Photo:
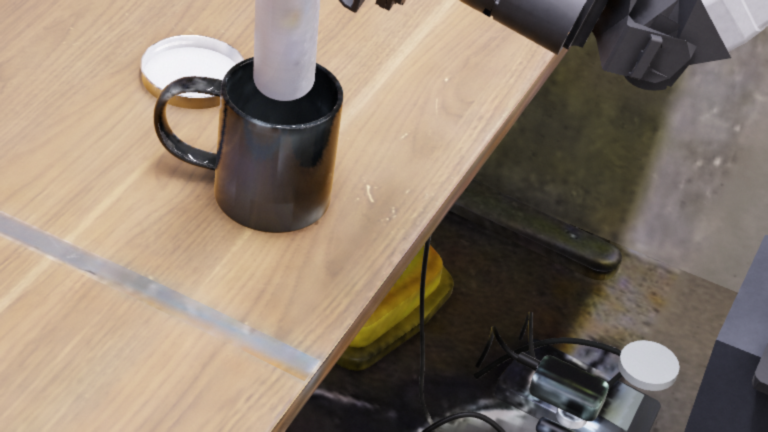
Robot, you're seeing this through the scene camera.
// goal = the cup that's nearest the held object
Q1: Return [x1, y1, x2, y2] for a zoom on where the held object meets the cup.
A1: [190, 0, 370, 180]
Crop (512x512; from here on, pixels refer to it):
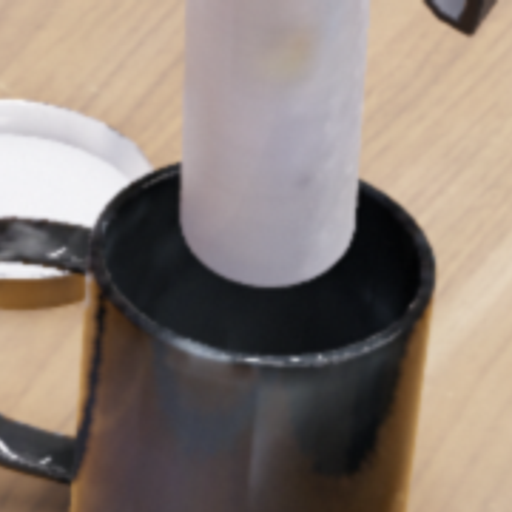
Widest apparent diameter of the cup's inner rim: 324 px
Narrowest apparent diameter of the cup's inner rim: 194 px

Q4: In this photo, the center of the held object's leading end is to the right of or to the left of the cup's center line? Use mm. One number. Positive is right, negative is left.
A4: 0.2
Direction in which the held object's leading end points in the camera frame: [-0.08, 0.57, 0.82]
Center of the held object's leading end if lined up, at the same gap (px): [267, 220]

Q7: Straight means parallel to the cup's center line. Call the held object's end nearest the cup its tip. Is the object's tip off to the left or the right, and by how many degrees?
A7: The right, 2°
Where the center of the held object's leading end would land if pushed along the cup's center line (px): [264, 253]
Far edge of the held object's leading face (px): [273, 153]
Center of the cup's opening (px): [263, 254]
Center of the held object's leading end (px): [267, 220]
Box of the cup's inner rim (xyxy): [102, 159, 424, 353]

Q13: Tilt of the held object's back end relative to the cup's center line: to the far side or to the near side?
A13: Near side

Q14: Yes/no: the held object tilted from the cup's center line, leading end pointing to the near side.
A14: No
